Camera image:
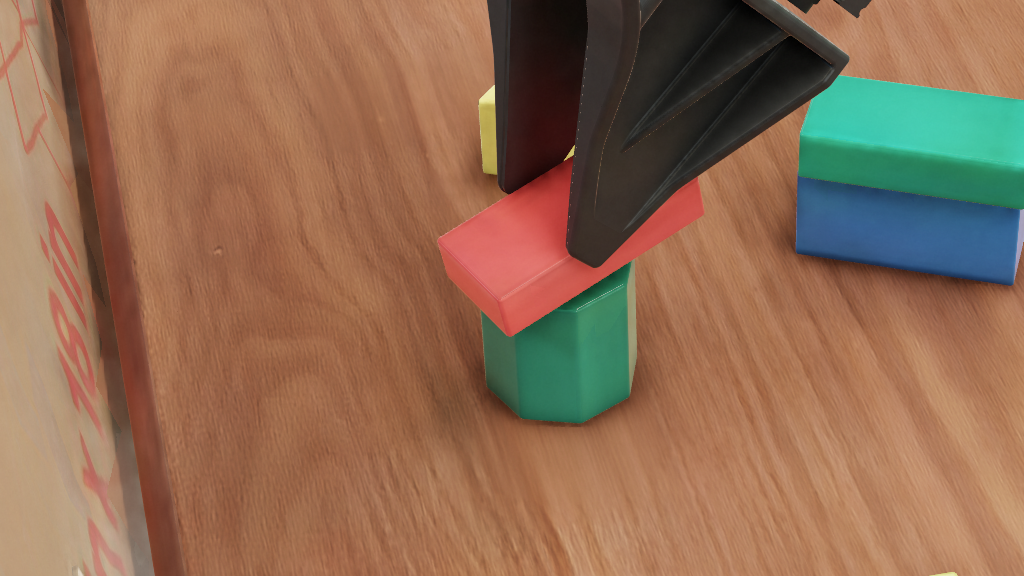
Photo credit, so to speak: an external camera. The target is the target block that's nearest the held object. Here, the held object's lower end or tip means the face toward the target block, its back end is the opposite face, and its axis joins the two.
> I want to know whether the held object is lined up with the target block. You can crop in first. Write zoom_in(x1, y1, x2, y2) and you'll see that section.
zoom_in(440, 0, 900, 460)
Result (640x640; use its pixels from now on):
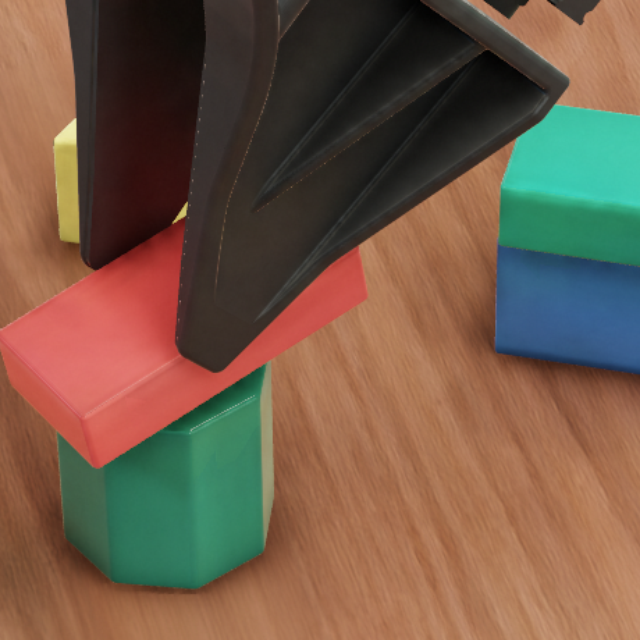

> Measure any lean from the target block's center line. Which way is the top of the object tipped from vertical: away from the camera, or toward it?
toward

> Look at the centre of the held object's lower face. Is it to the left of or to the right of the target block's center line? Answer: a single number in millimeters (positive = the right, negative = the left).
5.0

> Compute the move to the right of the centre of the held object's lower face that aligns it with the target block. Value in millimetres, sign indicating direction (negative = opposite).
-5.0

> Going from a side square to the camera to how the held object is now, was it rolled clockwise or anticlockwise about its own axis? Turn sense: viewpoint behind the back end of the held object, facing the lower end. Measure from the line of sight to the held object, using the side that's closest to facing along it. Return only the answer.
Anticlockwise

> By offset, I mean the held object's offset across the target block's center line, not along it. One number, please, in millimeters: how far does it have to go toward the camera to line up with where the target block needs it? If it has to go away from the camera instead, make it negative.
-3.6 mm

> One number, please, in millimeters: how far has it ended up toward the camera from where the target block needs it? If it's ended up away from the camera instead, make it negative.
+3.6 mm

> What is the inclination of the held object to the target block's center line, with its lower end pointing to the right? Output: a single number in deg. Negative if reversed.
7
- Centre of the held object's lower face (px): (189, 342)
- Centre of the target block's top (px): (162, 359)
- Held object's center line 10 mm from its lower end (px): (180, 304)
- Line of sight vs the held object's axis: 44°
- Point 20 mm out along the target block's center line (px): (158, 274)
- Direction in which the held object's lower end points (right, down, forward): [0.17, 0.67, 0.72]
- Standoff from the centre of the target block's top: 6.9 mm
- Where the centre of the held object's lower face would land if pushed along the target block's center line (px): (190, 371)
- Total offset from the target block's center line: 6.2 mm
